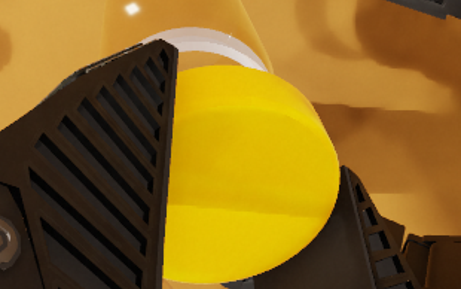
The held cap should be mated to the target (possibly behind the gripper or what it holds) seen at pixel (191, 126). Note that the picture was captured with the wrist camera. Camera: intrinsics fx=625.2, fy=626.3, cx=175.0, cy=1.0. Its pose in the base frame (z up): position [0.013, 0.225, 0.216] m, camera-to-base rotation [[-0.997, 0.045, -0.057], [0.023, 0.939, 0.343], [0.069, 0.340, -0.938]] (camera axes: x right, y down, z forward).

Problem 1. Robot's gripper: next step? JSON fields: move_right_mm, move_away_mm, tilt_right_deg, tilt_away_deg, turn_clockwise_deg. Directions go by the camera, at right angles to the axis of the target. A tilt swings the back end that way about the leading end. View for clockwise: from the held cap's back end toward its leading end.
{"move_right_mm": -2.7, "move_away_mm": -2.3, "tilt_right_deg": -1, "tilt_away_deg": -7, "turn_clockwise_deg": 0}
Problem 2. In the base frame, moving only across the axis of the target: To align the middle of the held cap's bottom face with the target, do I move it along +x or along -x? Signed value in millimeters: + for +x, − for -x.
3.0
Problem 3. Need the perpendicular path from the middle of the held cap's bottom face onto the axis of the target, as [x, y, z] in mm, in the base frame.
[3.0, -1.8, 0.0]
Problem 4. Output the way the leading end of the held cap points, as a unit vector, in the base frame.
[0.04, -0.12, -0.99]
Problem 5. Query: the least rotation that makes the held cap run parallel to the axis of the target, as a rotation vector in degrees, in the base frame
[7, 2, 0]
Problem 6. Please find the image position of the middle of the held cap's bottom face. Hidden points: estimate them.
(211,157)
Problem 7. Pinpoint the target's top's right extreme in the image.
(282,108)
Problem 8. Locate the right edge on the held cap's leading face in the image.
(321,134)
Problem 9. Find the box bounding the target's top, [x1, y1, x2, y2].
[98, 41, 282, 202]
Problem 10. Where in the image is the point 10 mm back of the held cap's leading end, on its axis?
(220,194)
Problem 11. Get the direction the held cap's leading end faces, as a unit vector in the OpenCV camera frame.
[-0.11, -0.45, 0.89]
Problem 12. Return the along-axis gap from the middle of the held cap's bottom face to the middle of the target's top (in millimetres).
9.1 mm
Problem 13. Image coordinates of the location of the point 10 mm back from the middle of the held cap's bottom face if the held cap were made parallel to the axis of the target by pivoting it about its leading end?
(218,189)
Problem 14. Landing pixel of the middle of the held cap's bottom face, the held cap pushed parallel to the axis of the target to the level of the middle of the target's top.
(206,132)
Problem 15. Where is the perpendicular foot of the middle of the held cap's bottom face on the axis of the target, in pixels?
(195,150)
